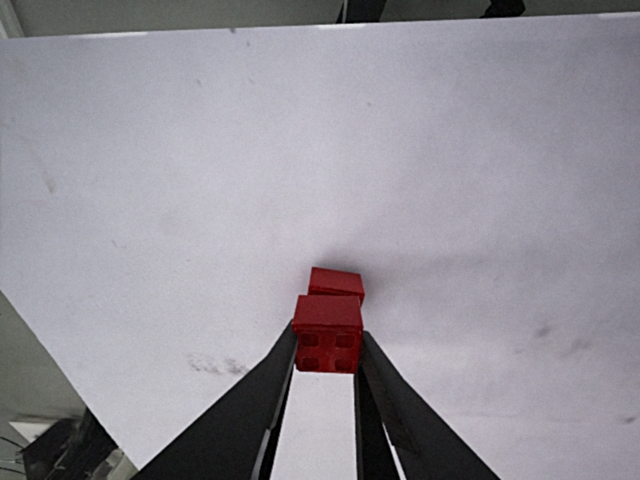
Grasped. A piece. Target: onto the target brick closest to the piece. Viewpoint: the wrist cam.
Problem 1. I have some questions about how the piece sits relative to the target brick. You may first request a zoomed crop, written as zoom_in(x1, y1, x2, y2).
zoom_in(270, 260, 390, 380)
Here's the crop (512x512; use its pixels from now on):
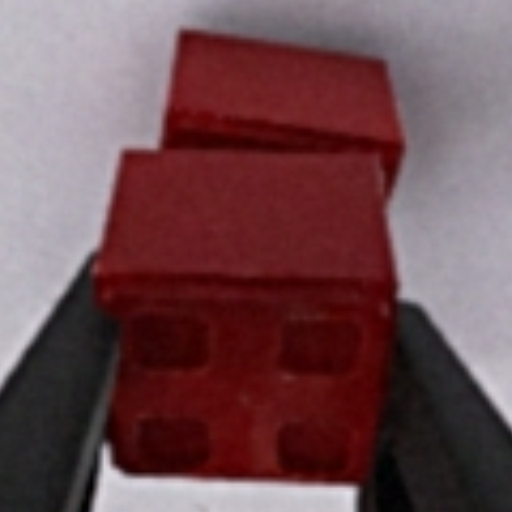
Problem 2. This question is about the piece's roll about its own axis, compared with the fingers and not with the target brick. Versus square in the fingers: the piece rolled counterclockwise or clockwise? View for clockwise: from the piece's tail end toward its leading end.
counterclockwise
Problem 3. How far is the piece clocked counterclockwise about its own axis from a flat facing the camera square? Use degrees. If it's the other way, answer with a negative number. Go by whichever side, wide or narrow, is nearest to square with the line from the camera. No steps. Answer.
0
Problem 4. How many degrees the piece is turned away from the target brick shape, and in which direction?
9° counterclockwise
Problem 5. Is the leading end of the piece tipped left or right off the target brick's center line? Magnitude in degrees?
0 degrees
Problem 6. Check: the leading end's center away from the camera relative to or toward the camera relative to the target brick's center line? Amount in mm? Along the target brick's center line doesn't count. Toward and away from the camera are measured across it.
0.0 mm
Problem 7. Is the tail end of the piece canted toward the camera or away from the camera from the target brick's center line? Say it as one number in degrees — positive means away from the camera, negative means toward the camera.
0
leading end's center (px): (246, 248)
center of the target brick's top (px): (265, 228)
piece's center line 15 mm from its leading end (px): (244, 349)
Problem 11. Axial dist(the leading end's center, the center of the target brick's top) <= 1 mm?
no
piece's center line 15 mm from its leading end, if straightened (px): (244, 348)
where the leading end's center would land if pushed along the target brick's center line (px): (247, 228)
